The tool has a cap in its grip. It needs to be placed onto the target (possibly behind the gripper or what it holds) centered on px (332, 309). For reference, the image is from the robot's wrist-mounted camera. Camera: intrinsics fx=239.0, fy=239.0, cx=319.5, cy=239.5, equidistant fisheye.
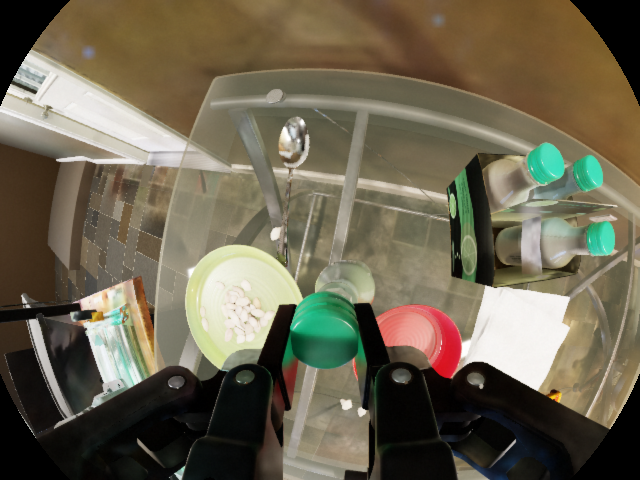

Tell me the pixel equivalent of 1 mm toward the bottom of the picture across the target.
1.8

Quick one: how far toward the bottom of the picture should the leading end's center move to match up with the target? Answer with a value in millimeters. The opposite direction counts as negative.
3.1

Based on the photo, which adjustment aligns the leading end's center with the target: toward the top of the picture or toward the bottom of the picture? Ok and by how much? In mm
down, 3.1 mm

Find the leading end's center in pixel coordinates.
(325, 320)

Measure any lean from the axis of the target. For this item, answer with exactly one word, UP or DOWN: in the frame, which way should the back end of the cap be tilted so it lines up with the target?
UP

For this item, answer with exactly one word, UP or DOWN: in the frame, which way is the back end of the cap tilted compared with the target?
DOWN

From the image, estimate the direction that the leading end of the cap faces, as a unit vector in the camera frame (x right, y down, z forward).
[0.04, -0.18, 0.98]

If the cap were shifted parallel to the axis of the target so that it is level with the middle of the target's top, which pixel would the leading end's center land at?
(336, 303)

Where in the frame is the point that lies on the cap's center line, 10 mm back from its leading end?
(325, 333)

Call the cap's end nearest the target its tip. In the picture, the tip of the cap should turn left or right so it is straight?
right

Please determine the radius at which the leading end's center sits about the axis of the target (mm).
3.8 mm
